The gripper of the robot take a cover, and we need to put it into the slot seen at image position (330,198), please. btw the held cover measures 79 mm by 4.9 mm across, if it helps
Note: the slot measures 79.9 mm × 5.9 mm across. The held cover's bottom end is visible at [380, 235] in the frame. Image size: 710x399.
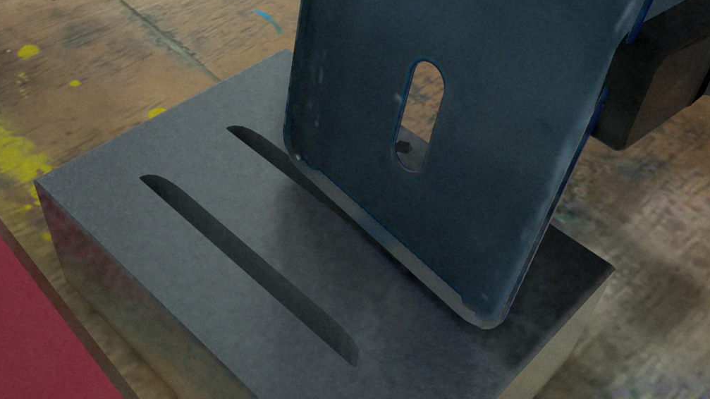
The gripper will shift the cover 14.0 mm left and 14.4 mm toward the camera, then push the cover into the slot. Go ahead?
Not yet. That move goes the wrong way. Swing the cover's back end 5° left and 7° toward the camera, pivoting on its bottom. Twist it 6° counterclockwise, as seen from its back end. Shift the cover 14.0 mm left and 14.4 mm away from the camera. Then push it straight in.
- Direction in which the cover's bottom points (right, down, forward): [-0.17, 0.75, 0.64]
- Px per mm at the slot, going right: 3.7
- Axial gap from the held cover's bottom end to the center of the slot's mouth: 3.7 mm
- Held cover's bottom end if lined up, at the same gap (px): [331, 188]
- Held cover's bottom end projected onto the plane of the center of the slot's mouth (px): [378, 245]
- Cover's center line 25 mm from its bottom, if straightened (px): [391, 165]
